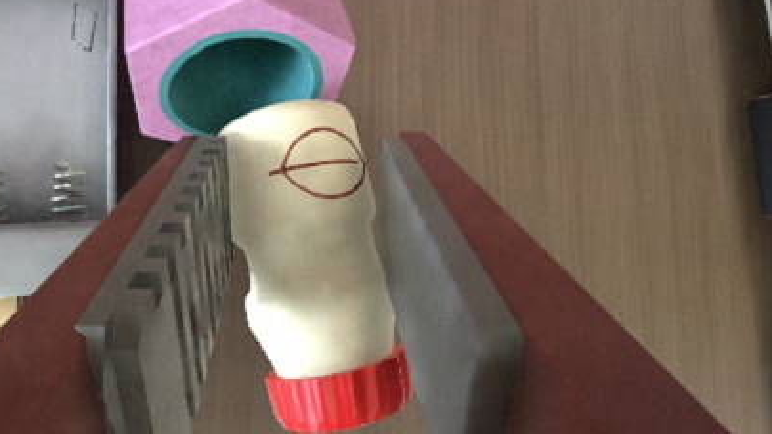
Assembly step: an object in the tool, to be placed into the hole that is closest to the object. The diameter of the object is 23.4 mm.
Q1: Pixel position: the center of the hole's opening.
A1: (243, 93)
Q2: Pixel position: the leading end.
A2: (281, 123)
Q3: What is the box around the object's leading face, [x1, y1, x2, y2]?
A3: [215, 94, 346, 145]
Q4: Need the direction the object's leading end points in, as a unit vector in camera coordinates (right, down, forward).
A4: [-0.21, -0.95, 0.25]
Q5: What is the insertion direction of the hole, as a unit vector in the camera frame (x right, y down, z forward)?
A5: [-0.18, -0.84, 0.52]
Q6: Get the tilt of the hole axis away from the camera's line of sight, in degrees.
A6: 50 degrees
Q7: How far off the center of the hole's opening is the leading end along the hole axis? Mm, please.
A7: 5 mm
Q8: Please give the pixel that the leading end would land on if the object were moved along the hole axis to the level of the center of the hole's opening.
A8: (276, 100)
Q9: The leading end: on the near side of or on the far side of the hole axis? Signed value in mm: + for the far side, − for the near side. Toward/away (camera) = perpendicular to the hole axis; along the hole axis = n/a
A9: 4
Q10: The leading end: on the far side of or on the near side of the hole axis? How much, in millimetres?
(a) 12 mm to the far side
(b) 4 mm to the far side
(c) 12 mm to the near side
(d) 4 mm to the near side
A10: b
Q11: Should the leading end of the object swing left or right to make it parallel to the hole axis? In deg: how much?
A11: right, 1 degree
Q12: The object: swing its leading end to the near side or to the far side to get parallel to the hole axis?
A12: far side
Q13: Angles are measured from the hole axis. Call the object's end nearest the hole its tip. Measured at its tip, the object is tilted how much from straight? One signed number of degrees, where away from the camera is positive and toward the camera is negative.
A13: -17°
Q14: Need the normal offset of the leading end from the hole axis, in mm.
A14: 6 mm
